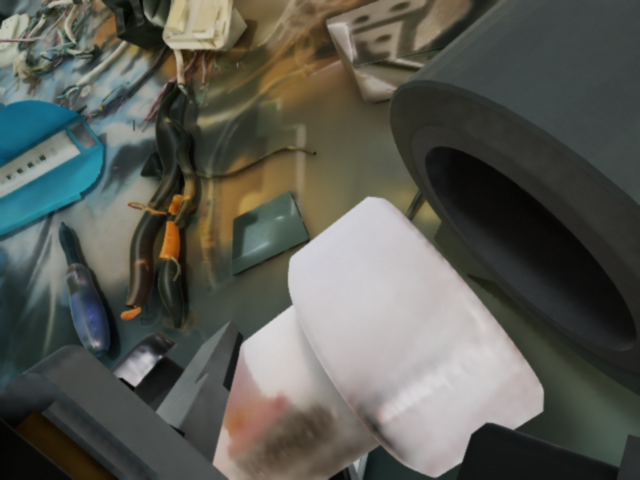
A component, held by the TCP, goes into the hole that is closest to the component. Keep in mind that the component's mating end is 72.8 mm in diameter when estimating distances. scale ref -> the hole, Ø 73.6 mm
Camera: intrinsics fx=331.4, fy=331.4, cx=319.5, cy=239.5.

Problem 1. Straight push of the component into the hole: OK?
No. Move the component 3 mm away from the camera. Then guide it straight in.
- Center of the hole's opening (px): x=506, y=244
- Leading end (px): x=450, y=286
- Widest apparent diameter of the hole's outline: 283 px
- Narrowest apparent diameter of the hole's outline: 80 px
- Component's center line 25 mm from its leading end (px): x=383, y=334
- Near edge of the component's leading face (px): x=462, y=277
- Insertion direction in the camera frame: [0.77, -0.63, -0.12]
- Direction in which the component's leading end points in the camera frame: [0.78, -0.61, -0.13]
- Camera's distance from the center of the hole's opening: 11.5 cm
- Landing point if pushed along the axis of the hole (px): x=509, y=242
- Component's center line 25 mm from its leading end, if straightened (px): x=384, y=335
